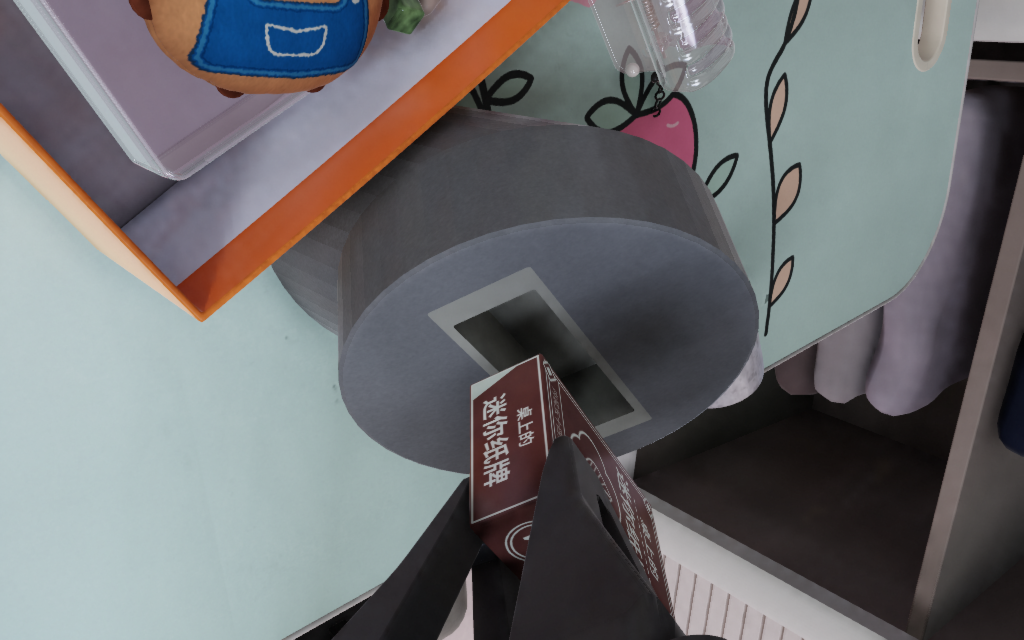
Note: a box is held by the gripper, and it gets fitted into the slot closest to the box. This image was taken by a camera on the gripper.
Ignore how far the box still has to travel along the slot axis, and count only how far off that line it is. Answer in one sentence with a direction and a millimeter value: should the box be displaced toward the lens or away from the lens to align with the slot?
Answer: It should be displaced 3.2 mm toward the lens.

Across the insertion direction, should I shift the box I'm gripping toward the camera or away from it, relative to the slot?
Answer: I should shift it toward the camera.

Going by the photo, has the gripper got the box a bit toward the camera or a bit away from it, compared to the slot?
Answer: A bit away from the camera, 3.2 mm.

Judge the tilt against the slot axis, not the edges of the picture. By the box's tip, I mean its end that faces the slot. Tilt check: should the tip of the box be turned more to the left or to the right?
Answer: left

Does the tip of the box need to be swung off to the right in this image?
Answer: No.

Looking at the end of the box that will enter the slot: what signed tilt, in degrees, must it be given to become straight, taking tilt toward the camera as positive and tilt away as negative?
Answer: 14°

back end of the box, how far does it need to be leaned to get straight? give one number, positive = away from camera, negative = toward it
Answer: +14°

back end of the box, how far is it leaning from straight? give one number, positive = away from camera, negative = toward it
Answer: -14°
